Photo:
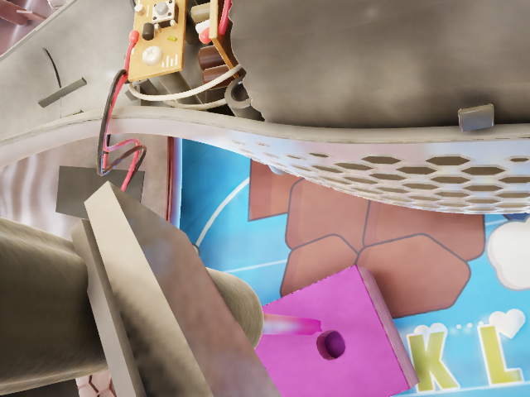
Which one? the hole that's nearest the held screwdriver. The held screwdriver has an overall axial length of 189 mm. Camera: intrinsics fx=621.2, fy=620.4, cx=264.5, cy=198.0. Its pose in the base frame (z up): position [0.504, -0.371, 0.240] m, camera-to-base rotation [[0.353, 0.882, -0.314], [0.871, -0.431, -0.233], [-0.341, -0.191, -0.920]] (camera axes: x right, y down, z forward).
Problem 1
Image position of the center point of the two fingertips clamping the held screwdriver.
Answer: [69, 286]
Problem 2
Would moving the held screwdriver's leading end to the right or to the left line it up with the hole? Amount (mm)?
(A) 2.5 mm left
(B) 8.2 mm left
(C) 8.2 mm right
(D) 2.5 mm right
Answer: D
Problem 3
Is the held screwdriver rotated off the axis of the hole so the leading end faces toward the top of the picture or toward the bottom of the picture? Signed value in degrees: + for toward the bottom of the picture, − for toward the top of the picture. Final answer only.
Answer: 1
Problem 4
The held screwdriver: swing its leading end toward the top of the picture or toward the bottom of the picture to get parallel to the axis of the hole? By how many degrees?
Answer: 1 deg up
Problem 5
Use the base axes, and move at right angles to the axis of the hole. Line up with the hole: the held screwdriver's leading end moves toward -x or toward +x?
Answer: +x
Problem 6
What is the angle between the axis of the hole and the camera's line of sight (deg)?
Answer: 14
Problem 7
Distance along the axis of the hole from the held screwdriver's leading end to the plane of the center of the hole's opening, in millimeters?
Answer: Hard to tell from nearly end-on: about 0 to 15 mm. A look from the side would help.
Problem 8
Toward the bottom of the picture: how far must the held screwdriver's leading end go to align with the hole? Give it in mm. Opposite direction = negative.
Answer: 5.3
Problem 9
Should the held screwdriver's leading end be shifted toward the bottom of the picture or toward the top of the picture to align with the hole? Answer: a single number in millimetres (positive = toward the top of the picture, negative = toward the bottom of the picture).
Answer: -5.3
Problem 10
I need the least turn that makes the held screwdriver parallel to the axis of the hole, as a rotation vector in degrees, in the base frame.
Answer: [1, 1, 0]
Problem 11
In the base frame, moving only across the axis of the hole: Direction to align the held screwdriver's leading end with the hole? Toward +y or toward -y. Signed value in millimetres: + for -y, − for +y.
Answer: -0.3
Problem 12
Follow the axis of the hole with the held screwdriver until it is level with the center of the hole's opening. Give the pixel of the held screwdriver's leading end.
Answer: [322, 327]
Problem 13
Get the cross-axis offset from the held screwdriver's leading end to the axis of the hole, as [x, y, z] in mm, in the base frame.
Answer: [5.9, 0.3, 0.0]
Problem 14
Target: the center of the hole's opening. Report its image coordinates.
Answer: [330, 344]
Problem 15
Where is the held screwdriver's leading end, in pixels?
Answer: [319, 327]
